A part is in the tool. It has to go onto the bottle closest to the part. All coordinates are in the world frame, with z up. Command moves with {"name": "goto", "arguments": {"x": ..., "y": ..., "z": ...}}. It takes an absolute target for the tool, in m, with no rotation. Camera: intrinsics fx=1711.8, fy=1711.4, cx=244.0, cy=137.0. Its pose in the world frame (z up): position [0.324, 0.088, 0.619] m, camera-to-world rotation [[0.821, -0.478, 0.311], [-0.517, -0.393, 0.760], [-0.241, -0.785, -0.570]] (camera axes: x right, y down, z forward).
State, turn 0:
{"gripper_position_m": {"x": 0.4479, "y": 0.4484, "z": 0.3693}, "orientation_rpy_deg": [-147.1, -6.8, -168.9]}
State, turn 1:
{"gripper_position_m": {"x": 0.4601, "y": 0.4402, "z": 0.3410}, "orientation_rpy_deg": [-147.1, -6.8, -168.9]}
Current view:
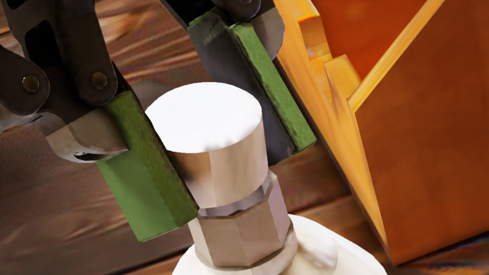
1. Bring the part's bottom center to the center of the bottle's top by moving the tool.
{"name": "goto", "arguments": {"x": 0.4631, "y": 0.4373, "z": 0.3348}}
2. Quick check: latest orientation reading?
[-147.1, -6.8, -168.9]
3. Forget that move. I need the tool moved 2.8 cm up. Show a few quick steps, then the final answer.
Now at {"x": 0.4601, "y": 0.4402, "z": 0.3410}
Move by {"x": 0.0000, "y": 0.0000, "z": 0.0280}
x: 0.4601 + 0.0000 = 0.4601
y: 0.4402 + 0.0000 = 0.4402
z: 0.3410 + 0.0280 = 0.3690
Answer: {"name": "goto", "arguments": {"x": 0.4601, "y": 0.4402, "z": 0.3690}}
